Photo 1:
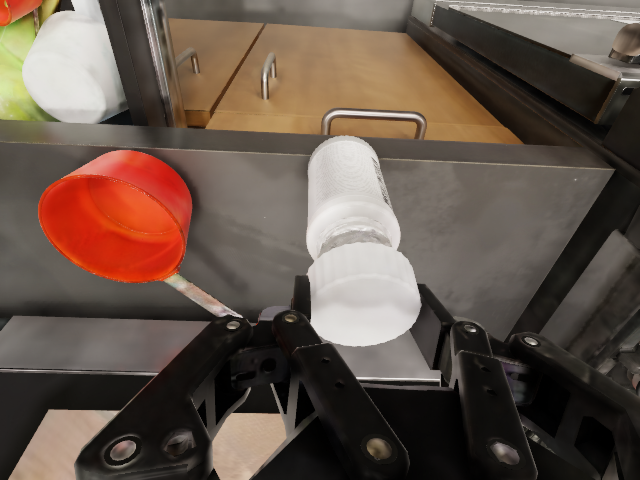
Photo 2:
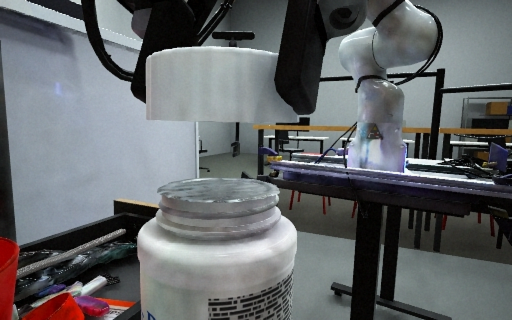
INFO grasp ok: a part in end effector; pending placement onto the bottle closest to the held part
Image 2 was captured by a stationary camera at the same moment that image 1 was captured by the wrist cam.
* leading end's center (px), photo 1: (358, 282)
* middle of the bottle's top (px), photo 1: (355, 258)
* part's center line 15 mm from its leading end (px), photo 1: (362, 307)
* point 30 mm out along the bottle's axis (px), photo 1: (361, 302)
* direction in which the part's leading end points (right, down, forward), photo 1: [-0.02, -0.66, 0.75]
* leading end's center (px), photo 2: (224, 120)
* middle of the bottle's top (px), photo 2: (220, 185)
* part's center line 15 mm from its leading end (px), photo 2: (224, 76)
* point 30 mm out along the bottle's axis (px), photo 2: (220, 96)
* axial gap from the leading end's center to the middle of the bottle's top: 22.0 mm
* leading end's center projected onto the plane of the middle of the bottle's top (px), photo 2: (224, 183)
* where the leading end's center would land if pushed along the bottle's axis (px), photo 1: (354, 251)
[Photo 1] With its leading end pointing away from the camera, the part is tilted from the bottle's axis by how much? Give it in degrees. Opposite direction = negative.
-1
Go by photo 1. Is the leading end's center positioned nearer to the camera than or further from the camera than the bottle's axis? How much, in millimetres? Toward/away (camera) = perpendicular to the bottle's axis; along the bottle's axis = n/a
nearer, 5.1 mm
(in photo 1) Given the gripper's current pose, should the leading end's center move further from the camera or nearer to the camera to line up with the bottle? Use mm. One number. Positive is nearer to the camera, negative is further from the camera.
-5.1
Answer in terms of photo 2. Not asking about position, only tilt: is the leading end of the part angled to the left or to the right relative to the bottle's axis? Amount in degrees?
0°
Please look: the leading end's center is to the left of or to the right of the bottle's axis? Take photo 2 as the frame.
right
